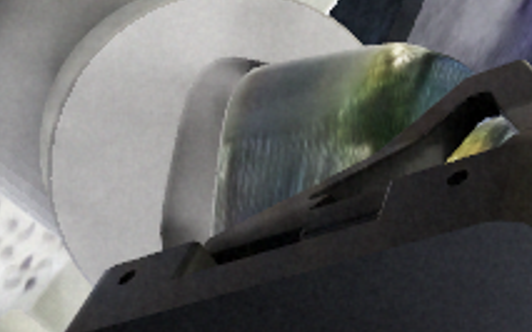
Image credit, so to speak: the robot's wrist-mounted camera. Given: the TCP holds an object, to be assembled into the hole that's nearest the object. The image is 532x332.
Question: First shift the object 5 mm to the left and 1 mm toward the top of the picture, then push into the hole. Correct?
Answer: Not yet. Swing the object's back end 18° to the left and 10° toward the bottom of the picture, pivoting on its leading end. Then make that move, and slide it straight in.
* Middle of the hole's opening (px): [241, 172]
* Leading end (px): [272, 185]
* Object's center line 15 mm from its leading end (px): [304, 186]
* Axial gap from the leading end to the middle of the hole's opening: 15 mm
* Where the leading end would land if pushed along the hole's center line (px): [258, 174]
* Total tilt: 21°
